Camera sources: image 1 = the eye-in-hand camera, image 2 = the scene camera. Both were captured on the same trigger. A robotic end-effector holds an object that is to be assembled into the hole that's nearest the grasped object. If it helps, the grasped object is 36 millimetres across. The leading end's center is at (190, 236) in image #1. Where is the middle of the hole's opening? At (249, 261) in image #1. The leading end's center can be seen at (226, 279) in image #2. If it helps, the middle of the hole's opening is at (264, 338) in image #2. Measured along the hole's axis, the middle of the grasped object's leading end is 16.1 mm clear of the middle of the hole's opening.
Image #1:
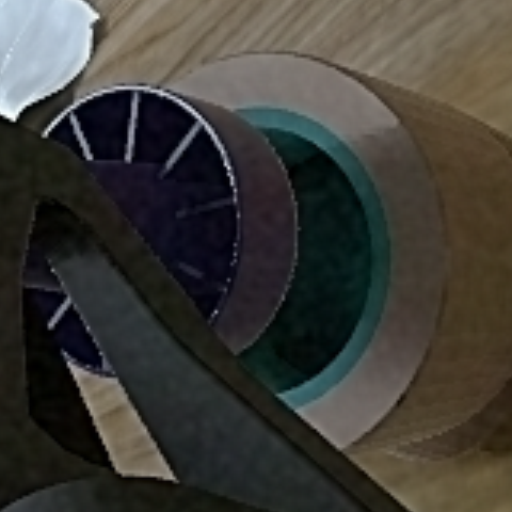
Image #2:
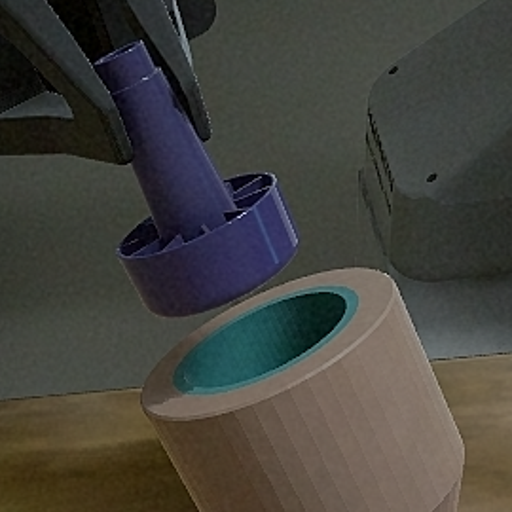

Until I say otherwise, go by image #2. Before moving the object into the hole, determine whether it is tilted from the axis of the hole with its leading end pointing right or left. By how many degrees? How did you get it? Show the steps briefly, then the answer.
Leading end at (226, 279)
30 mm back along its center line: (163, 148)
If it were straight, that would be at (161, 148)
The difference has a component of 1.6 px right
At about 5.03 px/mm, that's 1.6 / 5.03 = 0.3 mm
Its back end leans asin(0.3 / 30) = 1° that way, so its leading end points left
Answer: left, 1°
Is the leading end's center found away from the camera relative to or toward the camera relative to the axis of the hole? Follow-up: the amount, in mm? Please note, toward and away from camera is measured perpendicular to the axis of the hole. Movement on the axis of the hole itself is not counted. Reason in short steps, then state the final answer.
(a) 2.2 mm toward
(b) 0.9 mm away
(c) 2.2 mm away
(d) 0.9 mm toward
Image #2: leading end at (226, 279), hole at (264, 338)
Image #1: leading end at (190, 236), hole at (249, 261)
Let g be the gap along the axis, d the offset away from image #2's camera, and s the offset to the right in image #2
s ≈ -1.8 mm
In image #2 it looks 14.4 mm out along the axis: 0.94 g + 0.34 d = 14.4
In image #1 it looks -2.8 mm across the axis (down is positive): 0.87 d + 0.49 s = -2.8
Solving: g = 16.1 mm, d = -2.2 mm
Answer: a
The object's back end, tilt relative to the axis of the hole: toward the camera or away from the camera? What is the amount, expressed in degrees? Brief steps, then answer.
Leading end at (226, 279)
30 mm back along its center line: (163, 148)
If it were straight, that would be at (161, 148)
The difference has a component of 0.4 px toward the camera
At about 0.9 px/mm, that's 0.4 / 0.9 = 0.4 mm
Its back end leans asin(0.4 / 30) = 1° that way, so its leading end points away from the camera
Answer: toward, 1°
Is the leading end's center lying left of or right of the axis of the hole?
left
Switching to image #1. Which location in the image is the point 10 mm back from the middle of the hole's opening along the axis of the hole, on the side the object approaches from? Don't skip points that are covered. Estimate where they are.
(211, 259)
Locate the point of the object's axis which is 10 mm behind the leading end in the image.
(144, 232)
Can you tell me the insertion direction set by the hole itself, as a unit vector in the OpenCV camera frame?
[0.53, 0.02, 0.85]
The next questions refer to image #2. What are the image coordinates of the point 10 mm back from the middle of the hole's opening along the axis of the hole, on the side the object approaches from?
(244, 298)
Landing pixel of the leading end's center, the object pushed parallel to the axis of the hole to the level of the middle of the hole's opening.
(258, 345)
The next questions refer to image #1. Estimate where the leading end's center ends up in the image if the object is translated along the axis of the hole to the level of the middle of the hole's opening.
(253, 241)
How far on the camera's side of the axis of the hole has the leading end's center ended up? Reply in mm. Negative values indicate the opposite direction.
0.4
